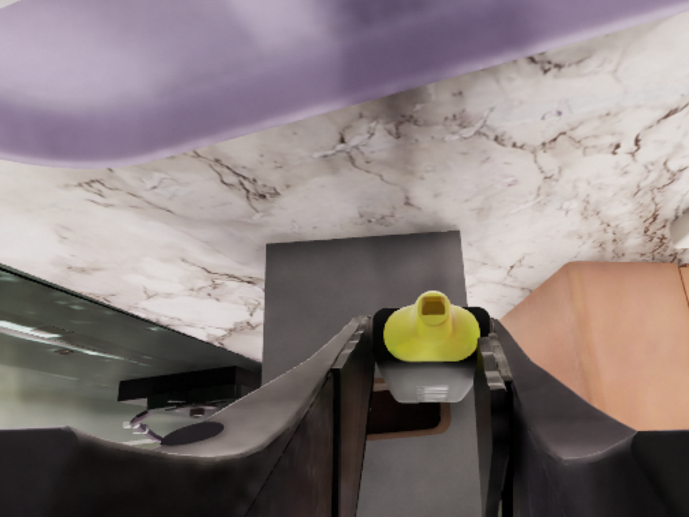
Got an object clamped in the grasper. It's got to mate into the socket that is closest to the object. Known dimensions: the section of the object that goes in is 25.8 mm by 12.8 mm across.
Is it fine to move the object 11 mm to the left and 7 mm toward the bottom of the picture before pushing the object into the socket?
No. Twist the object 4° anticlockwise, as seen from its tail end. Then make that move, and push it straight in.
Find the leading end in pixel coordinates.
(429, 385)
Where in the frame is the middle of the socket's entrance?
(397, 406)
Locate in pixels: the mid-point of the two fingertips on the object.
(432, 311)
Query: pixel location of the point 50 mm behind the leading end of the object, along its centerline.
(430, 355)
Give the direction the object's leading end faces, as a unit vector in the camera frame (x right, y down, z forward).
[-0.05, 0.37, 0.93]
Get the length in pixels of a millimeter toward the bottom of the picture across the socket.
2.9
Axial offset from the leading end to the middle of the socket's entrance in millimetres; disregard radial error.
Unclear when looking along the axis: about 0 to 7 mm. A look from the side would settle it.
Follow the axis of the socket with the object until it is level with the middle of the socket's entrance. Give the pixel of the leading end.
(429, 386)
